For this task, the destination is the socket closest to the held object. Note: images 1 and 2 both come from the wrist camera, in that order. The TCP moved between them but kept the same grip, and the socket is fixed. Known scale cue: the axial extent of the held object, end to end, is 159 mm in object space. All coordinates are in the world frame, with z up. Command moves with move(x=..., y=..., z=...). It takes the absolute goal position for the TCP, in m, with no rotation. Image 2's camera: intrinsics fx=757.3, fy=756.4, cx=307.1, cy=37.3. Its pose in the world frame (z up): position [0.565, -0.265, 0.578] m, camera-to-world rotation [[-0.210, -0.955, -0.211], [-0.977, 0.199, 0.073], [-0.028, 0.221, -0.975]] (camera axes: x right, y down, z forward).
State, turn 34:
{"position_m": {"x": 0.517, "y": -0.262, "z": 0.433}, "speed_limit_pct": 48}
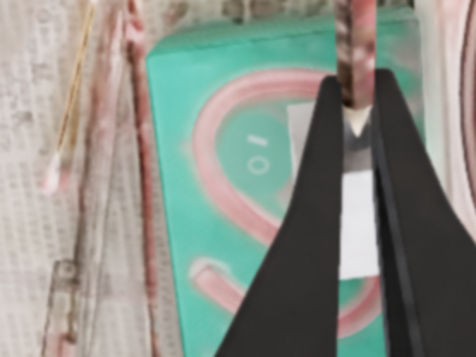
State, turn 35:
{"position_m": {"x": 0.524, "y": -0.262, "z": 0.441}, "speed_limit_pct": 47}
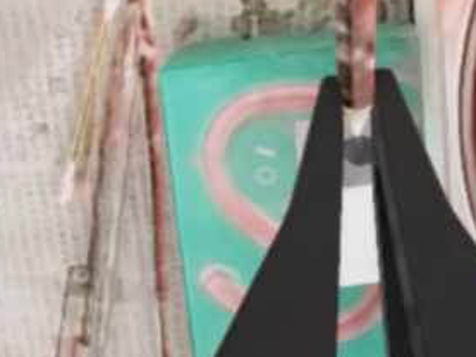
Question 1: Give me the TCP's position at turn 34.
{"x": 0.517, "y": -0.262, "z": 0.433}
